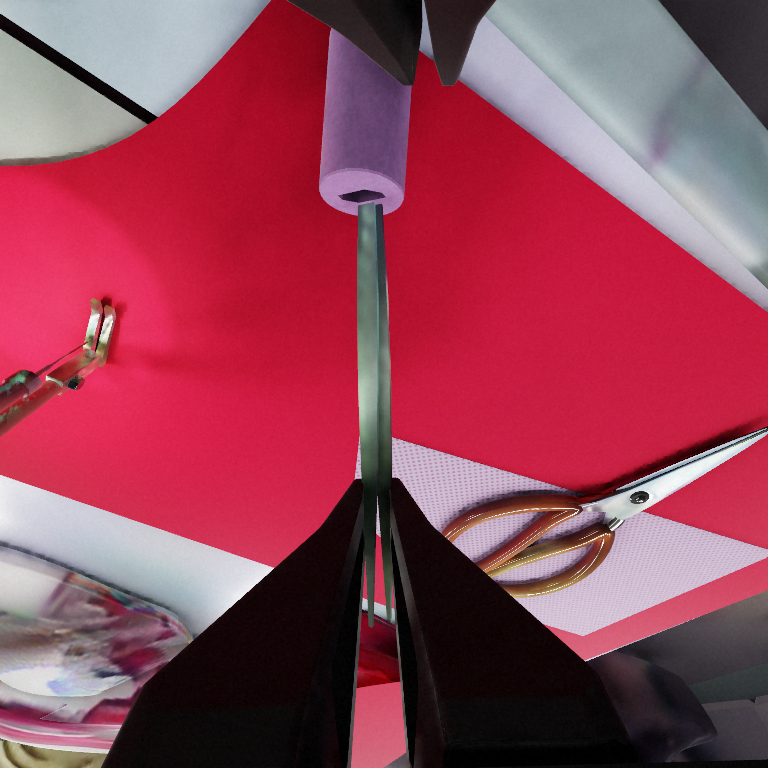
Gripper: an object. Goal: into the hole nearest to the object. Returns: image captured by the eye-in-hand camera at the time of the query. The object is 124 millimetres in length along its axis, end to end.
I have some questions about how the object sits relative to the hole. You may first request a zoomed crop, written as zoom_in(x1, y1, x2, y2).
zoom_in(290, 140, 460, 310)
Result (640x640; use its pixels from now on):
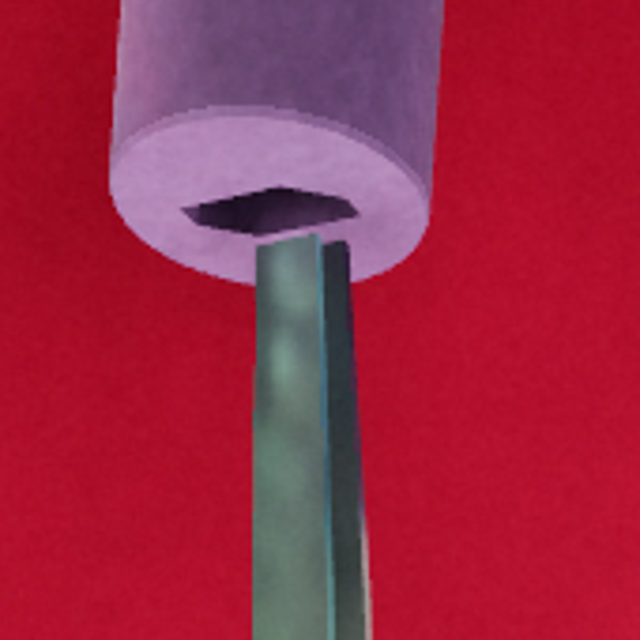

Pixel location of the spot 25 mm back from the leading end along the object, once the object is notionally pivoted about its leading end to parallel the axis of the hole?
(278, 584)

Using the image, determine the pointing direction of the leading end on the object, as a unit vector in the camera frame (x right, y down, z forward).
[-0.02, -1.00, -0.10]

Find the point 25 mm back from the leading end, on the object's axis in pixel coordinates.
(310, 592)

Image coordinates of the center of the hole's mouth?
(270, 212)

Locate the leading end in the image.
(301, 240)

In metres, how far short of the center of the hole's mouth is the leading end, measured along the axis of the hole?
0.0019 m

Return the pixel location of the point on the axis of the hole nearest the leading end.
(268, 238)

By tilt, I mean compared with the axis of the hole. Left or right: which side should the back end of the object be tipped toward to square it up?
Left

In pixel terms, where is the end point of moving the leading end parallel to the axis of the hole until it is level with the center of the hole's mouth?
(303, 214)

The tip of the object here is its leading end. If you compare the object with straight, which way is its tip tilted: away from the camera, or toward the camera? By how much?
Toward the camera, 6 degrees

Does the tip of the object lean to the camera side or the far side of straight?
It leans to the camera side, by 6°.

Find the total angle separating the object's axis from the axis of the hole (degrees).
8°
